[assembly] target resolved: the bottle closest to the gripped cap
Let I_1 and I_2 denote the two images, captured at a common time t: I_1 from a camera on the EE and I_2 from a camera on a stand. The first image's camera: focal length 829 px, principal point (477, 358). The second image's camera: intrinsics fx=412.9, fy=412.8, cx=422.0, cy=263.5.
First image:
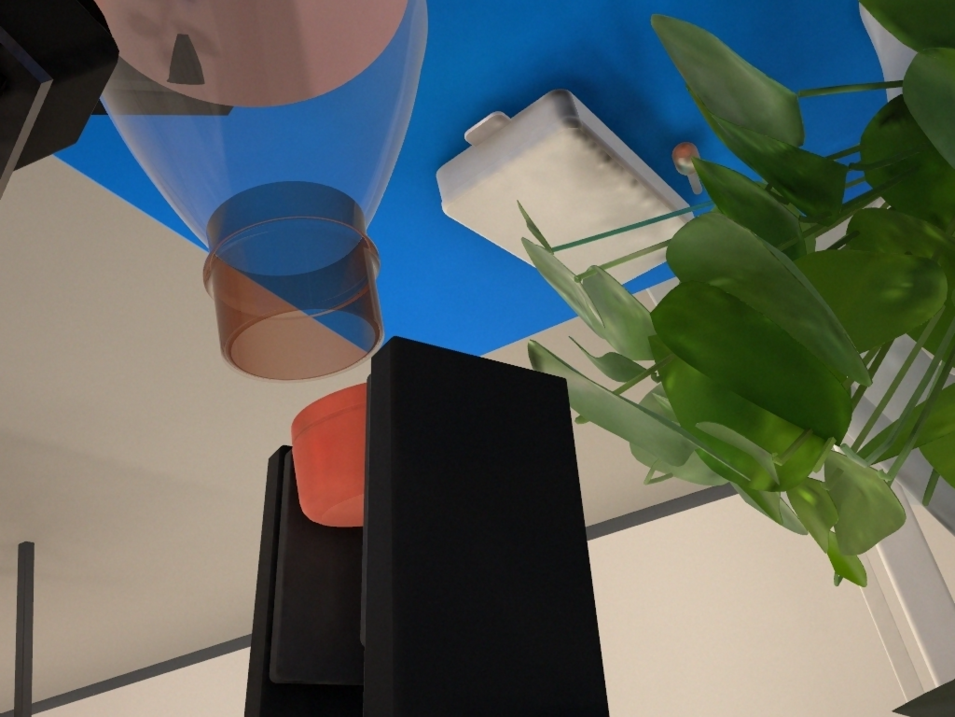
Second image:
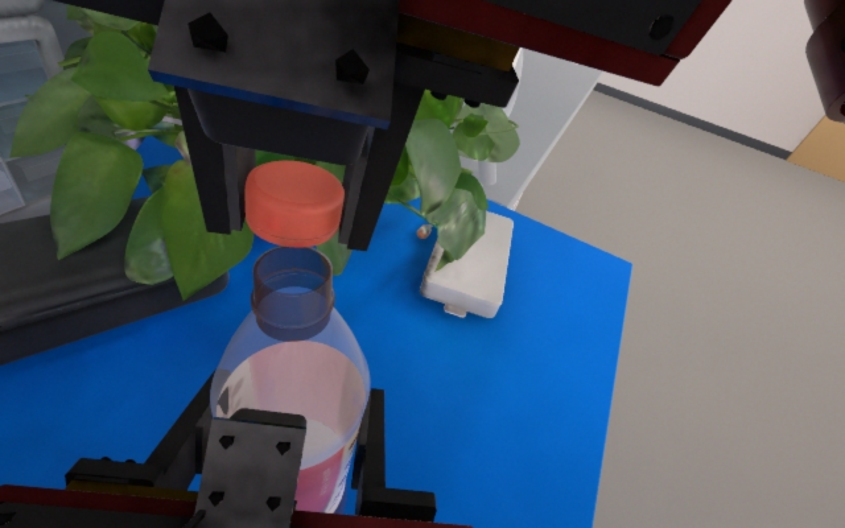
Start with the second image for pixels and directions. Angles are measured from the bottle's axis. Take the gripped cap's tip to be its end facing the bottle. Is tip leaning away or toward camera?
toward
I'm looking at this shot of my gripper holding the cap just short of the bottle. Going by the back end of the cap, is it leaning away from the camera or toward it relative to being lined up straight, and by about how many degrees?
Away from the camera, 2°
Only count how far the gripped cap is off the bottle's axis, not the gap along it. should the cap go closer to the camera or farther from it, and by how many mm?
closer to the camera, 11.6 mm
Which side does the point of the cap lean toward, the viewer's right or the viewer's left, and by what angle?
The viewer's left, 4°
